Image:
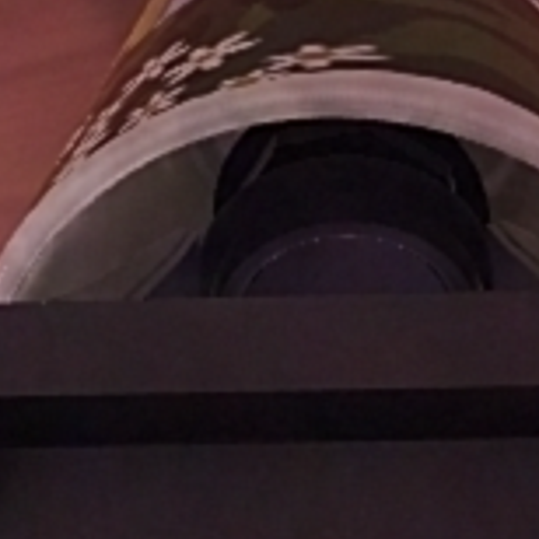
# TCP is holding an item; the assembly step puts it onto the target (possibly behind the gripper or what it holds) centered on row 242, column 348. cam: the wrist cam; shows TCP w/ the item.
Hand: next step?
Tilt the item's back end 4.6 deg to the left and 8.8 deg nearer to the camera, pivoting on its leading end. Move the item 1.0 mm nearer to the camera. Then push it straight on.
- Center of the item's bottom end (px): (345, 276)
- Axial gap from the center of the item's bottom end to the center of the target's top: 4.8 mm
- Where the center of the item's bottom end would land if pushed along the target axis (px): (346, 249)
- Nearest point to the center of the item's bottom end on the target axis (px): (346, 269)
